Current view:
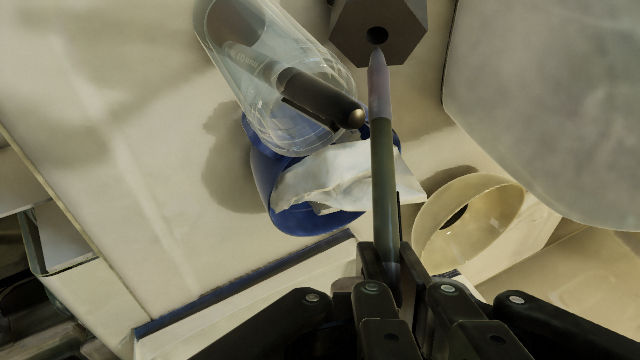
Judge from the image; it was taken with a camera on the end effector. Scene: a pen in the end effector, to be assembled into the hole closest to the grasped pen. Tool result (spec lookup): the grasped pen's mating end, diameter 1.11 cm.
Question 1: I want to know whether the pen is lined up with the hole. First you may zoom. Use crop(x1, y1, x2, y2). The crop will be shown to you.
crop(300, 0, 460, 160)
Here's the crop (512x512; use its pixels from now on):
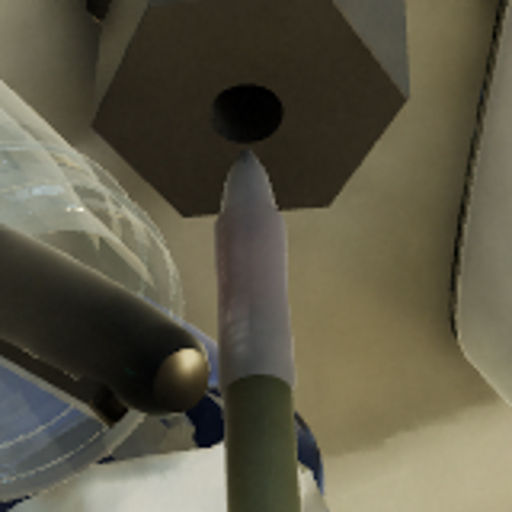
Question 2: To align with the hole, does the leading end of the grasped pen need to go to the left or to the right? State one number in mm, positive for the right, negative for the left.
-0.2
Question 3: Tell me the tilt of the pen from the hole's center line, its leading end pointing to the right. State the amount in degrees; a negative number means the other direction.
-3
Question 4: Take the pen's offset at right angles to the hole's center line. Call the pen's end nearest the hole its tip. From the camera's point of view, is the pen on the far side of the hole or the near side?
The near side
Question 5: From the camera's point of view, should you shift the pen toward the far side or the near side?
The far side
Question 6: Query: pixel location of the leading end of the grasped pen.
(245, 154)
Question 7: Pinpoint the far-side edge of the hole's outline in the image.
(245, 143)
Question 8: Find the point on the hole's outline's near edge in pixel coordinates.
(247, 84)
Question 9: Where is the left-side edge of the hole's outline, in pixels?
(208, 115)
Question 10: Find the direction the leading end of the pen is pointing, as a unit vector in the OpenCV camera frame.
[0.03, -0.88, 0.48]
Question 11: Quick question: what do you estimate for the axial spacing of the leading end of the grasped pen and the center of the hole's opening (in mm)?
17.1 mm
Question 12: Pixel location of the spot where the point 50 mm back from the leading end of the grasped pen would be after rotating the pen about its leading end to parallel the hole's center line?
(237, 405)
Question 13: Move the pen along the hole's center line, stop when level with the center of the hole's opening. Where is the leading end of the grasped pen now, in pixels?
(248, 81)
